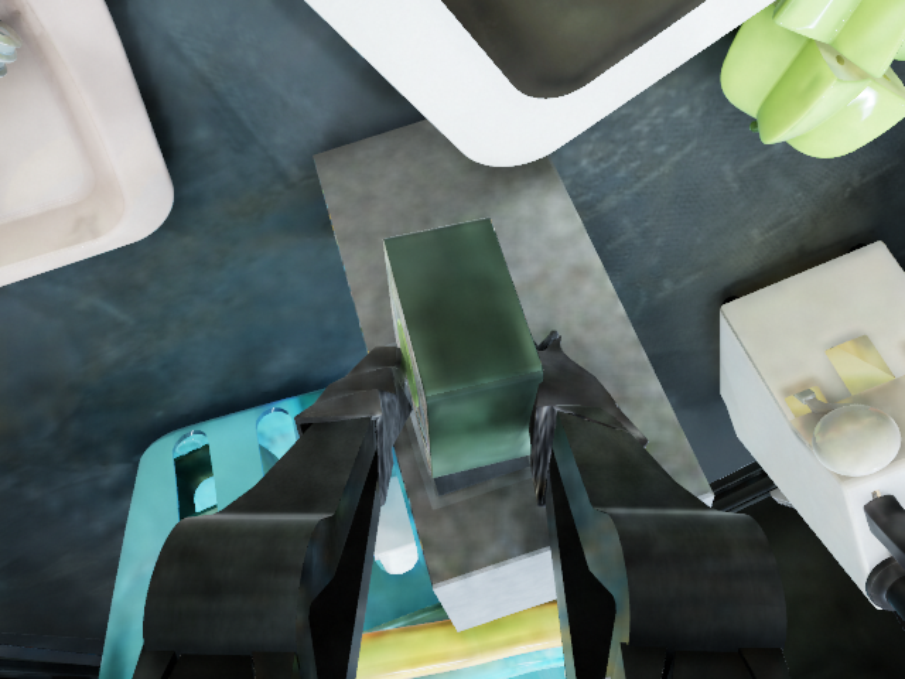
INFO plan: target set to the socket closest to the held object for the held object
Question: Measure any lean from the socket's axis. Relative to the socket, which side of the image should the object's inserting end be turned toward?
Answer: Right
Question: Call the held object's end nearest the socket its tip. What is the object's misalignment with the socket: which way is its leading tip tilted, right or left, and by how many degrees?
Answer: Left, 7 degrees
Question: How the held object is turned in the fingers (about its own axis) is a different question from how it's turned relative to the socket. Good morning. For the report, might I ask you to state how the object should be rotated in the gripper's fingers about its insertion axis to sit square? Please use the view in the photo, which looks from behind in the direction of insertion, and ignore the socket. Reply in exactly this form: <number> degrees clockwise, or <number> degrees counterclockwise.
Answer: 15 degrees clockwise
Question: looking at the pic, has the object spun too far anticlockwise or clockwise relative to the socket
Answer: clockwise
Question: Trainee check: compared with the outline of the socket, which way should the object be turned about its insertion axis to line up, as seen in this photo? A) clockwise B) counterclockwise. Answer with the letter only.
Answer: B
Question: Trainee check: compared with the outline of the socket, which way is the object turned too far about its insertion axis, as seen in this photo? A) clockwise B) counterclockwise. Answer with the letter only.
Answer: A
